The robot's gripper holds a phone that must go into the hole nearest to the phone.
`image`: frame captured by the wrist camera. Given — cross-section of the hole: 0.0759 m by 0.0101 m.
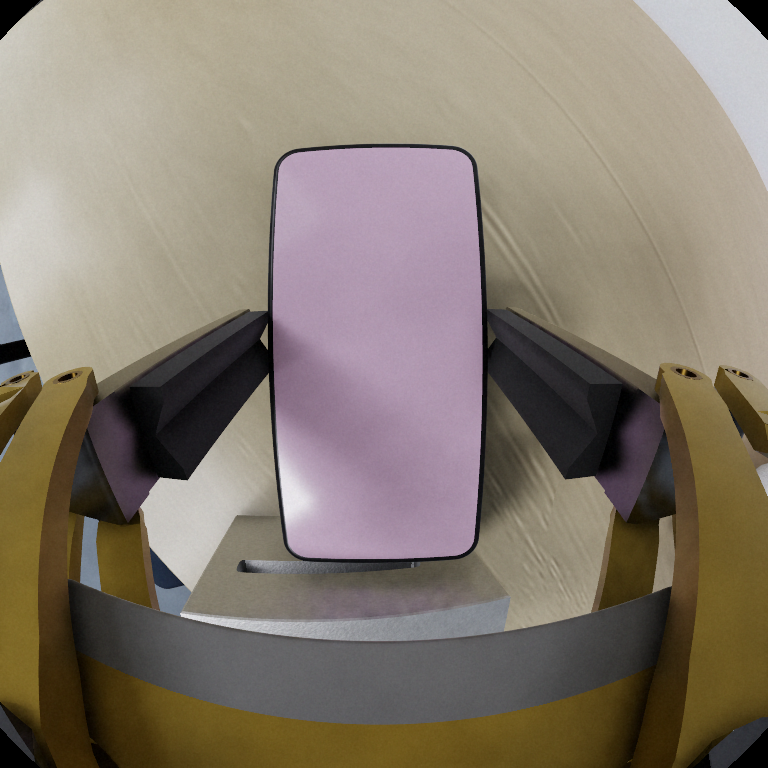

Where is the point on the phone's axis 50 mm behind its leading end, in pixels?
[379, 435]
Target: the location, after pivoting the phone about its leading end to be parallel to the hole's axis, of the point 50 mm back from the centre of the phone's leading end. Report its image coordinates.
[380, 434]
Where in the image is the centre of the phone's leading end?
[381, 559]
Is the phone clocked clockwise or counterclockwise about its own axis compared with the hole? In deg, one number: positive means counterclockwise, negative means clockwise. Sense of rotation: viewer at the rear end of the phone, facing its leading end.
-7.8
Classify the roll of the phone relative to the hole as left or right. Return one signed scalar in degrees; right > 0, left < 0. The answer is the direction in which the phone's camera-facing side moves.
-7.8
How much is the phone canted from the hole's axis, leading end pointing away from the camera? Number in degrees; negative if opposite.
1.9
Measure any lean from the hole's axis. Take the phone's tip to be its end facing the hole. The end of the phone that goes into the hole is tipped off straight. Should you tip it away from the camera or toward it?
toward
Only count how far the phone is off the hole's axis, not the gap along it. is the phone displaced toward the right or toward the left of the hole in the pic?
toward the right
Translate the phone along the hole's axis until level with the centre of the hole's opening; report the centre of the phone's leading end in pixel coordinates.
[381, 574]
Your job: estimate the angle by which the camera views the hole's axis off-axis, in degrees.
57.3°
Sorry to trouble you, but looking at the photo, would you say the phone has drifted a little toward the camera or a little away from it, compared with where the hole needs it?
toward
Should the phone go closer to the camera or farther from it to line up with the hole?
Farther
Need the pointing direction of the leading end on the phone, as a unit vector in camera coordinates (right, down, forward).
[0.01, 1.00, 0.10]
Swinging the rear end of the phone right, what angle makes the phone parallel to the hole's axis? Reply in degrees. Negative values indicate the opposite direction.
0.6
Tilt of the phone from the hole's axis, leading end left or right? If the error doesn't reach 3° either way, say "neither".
neither
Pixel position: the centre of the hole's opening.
[327, 566]
